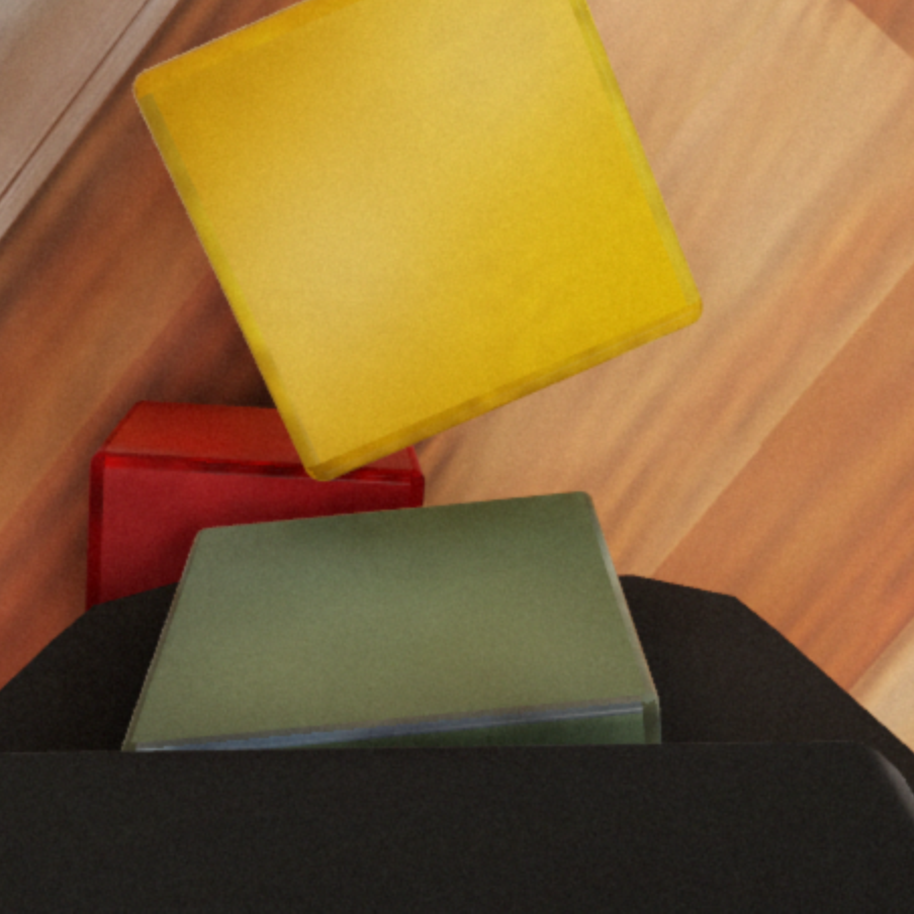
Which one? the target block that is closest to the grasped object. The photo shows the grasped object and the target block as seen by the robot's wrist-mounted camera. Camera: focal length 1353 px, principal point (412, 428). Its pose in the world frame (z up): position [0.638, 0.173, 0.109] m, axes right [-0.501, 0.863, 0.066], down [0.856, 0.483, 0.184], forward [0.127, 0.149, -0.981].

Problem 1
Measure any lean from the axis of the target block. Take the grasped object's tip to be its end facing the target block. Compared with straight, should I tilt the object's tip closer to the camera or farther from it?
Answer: Farther from the camera.

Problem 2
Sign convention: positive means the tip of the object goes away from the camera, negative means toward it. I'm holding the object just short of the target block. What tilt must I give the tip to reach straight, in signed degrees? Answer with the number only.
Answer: 10.4

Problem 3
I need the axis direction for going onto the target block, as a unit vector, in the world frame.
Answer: [0.00, 0.00, -1.00]

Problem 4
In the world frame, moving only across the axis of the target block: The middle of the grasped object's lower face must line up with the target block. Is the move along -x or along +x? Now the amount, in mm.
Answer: 8.3 mm +x

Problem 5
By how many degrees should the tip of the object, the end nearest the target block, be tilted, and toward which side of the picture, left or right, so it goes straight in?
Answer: 3.6° to the left

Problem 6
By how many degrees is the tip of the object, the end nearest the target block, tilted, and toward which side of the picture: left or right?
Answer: 3.6° to the right

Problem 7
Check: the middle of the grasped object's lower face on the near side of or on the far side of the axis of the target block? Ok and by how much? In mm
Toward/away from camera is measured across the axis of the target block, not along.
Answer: 1.8 mm to the near side

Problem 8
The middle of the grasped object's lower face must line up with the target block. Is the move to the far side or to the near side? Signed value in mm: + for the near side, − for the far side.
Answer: -1.8

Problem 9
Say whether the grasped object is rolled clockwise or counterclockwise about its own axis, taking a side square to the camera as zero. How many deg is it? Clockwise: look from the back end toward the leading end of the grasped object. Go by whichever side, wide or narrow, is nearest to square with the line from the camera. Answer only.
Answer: 6.0° counterclockwise

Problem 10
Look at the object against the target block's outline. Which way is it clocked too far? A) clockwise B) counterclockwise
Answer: B

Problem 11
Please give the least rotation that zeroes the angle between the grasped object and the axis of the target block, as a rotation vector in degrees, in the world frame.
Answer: [2, -11, 0]

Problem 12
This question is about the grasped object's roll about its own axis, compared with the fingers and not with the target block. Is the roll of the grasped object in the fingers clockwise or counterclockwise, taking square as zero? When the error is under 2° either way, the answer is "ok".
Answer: counterclockwise

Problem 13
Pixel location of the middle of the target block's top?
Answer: (250, 620)

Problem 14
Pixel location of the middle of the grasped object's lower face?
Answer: (414, 678)

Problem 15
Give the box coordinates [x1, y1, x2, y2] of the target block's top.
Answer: [77, 452, 427, 779]

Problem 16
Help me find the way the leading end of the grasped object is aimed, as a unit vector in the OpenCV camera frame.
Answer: [0.00, -0.36, 0.93]

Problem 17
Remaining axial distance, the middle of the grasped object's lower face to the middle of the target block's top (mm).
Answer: 19.8 mm

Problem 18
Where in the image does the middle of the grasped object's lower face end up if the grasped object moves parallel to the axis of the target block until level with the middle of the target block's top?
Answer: (399, 599)

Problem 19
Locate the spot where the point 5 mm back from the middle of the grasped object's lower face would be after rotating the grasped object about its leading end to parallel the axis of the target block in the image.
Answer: (418, 703)

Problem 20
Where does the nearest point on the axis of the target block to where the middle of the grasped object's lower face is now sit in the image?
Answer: (237, 704)
